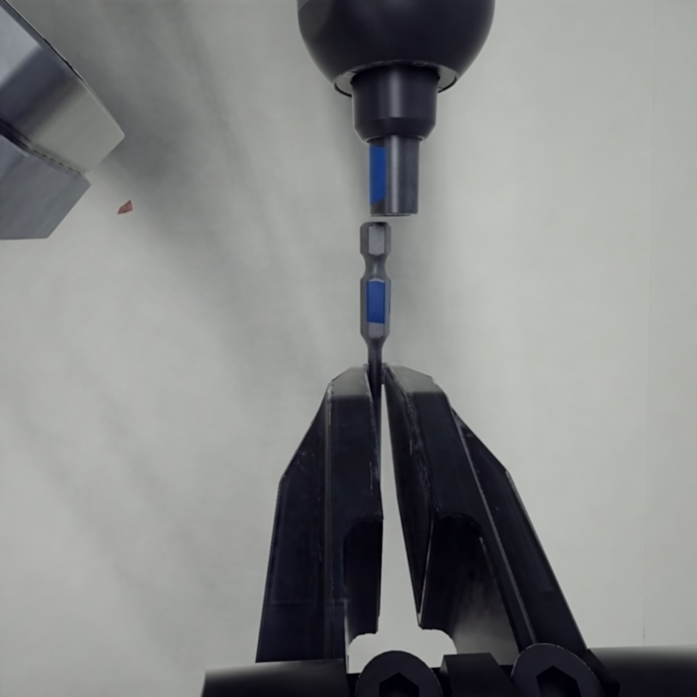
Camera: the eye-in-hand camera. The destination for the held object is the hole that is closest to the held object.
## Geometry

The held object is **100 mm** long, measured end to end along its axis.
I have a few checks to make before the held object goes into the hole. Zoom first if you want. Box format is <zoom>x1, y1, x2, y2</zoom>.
<zoom>300, 190, 440, 330</zoom>
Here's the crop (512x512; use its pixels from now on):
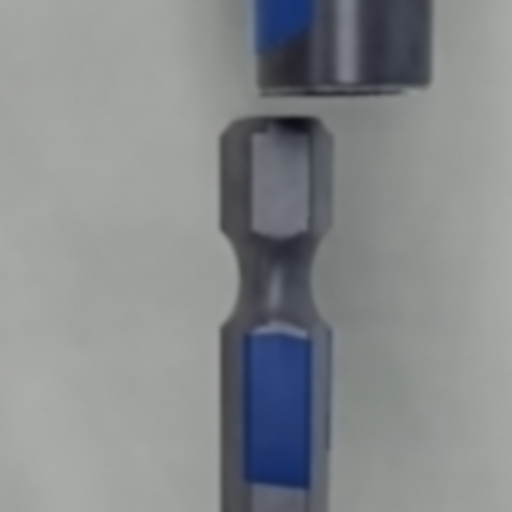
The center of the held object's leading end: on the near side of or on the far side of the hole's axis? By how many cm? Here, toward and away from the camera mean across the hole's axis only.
Hard to tell from this view: probably between 0.30 cm to the near side and 1.00 cm to the far side. I'd look again from closer, or from another side.
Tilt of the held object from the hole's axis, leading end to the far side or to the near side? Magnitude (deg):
1.3° to the far side
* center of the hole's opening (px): [343, 93]
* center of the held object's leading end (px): [276, 116]
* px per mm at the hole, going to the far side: 0.6
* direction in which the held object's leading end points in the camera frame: [-0.01, -0.97, -0.24]
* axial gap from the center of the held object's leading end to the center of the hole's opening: 0.11 cm
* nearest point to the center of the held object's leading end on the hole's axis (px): [343, 113]
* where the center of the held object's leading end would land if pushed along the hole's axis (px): [276, 97]
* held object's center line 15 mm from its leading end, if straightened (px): [276, 362]
